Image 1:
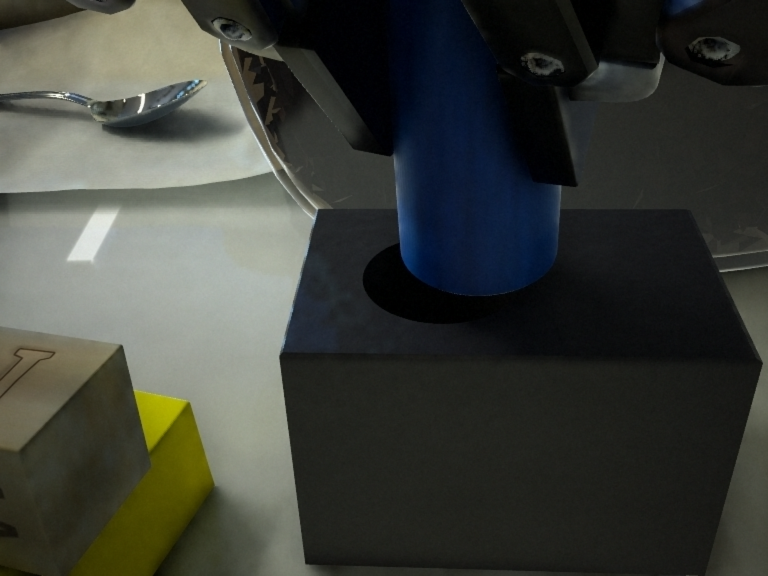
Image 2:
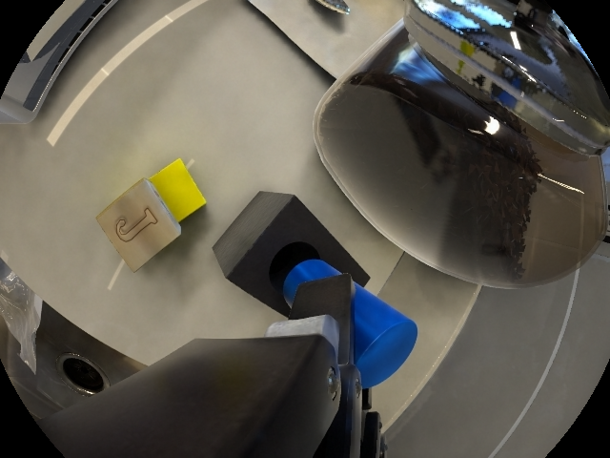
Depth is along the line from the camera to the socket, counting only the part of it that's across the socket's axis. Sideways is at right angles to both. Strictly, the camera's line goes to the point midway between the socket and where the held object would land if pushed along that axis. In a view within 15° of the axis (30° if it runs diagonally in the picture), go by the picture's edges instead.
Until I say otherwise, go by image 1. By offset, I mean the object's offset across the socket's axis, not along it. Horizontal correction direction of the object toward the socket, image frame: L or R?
L

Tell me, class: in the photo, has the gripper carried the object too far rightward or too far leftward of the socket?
It has carried it too far rightward.

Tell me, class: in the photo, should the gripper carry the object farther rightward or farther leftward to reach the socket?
It should carry it farther leftward.

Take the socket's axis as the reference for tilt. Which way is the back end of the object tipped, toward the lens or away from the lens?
Toward the lens

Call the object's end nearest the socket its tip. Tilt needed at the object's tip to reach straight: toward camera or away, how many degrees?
Toward, 4°

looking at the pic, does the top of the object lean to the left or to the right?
left

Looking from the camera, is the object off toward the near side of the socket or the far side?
Near side
